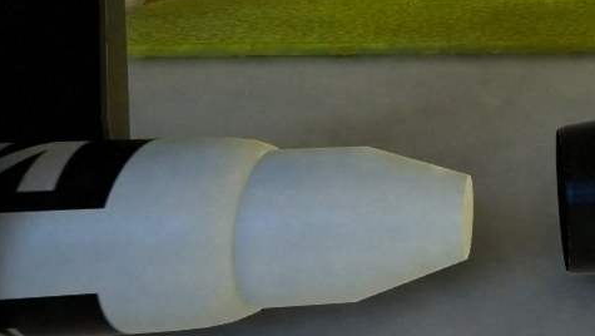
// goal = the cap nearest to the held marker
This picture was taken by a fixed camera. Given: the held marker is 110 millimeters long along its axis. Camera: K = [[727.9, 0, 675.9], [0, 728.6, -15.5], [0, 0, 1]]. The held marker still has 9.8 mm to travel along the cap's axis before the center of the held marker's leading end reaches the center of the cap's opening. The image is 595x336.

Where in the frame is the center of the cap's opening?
(564, 198)
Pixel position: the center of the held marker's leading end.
(468, 216)
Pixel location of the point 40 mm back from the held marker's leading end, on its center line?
(16, 238)
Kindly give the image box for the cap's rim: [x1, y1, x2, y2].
[558, 129, 572, 272]
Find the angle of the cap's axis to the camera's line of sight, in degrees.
86°
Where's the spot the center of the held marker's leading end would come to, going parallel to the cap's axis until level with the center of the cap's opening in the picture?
(567, 204)
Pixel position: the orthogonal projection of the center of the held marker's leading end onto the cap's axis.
(469, 210)
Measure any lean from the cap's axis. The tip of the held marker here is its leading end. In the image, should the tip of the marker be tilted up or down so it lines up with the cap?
up
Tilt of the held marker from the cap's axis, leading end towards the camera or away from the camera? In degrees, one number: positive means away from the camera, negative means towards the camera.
-4
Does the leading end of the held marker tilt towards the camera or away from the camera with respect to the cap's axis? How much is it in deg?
Towards, 4°
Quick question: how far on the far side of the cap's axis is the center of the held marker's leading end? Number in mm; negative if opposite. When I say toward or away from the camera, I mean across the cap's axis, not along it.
-2.9
